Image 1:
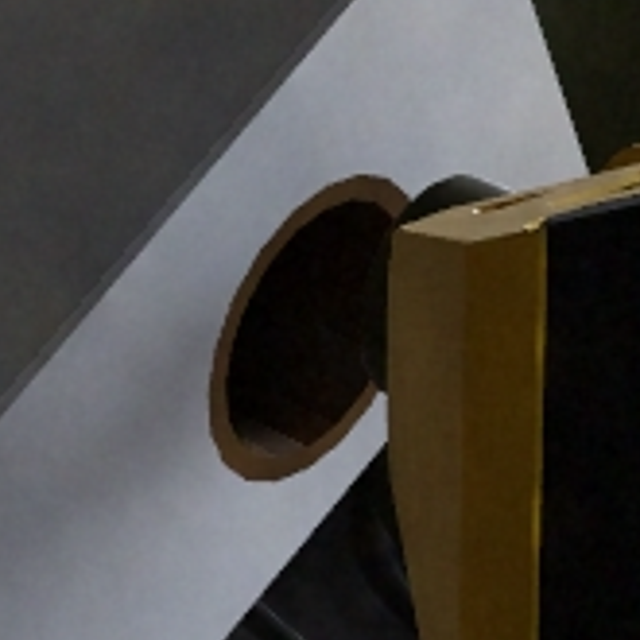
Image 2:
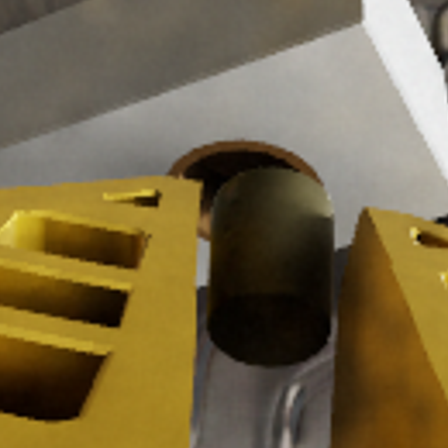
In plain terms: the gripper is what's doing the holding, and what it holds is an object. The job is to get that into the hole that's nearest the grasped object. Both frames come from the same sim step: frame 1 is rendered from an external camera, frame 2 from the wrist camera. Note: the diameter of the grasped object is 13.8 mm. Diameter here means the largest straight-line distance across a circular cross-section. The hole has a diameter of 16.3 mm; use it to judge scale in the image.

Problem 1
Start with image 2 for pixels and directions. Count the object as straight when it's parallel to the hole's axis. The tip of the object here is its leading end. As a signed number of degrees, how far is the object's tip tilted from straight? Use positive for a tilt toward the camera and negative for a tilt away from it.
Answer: -5°
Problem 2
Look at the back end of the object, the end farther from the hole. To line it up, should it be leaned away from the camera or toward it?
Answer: Away
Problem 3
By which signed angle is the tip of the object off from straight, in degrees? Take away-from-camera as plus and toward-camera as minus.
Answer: +5°
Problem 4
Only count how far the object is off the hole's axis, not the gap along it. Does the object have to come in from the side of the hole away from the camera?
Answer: No
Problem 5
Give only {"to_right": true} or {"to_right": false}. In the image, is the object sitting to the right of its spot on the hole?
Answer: {"to_right": true}
